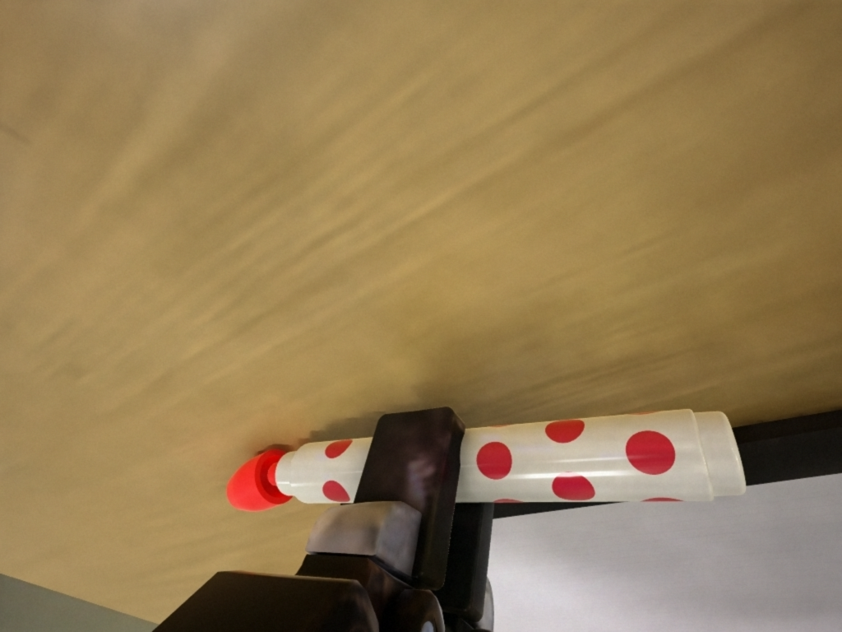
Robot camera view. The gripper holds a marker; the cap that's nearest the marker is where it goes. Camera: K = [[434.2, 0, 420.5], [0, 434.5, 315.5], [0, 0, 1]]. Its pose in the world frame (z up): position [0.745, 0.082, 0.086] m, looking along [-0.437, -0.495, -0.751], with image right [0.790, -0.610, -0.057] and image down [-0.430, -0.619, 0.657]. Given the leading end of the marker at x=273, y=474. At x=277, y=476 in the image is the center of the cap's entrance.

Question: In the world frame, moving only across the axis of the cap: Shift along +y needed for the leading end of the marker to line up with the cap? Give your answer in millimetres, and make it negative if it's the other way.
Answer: -4.0
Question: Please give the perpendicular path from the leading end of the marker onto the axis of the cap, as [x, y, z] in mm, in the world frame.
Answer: [0.0, -4.0, -2.4]
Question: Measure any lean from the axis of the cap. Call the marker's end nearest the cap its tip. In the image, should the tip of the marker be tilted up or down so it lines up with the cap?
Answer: down
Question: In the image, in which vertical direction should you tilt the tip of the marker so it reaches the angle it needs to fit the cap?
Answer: Down
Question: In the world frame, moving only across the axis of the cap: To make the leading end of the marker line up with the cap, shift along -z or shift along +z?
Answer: -z
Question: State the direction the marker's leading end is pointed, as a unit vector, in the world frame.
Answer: [-0.97, 0.18, -0.16]
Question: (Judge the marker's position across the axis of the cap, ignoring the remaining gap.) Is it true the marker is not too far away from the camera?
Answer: Yes
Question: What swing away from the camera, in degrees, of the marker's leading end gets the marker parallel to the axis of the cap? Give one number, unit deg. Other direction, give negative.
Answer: 1
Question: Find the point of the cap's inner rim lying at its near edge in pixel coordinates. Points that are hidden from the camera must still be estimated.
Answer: x=261, y=483
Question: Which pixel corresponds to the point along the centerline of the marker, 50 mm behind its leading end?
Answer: x=410, y=467
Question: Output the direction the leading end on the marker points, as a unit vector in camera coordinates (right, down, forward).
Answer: [-0.87, 0.20, 0.46]
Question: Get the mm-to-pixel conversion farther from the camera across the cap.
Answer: 2.6
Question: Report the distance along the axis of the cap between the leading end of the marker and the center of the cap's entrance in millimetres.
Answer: 3.9 mm
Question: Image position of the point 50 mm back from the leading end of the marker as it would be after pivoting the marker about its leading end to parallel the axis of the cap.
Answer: x=395, y=422
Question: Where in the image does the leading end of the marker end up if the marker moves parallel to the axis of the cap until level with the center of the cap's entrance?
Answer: x=265, y=477
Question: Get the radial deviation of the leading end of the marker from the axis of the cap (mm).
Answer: 4.7 mm
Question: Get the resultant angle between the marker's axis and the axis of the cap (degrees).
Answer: 14°
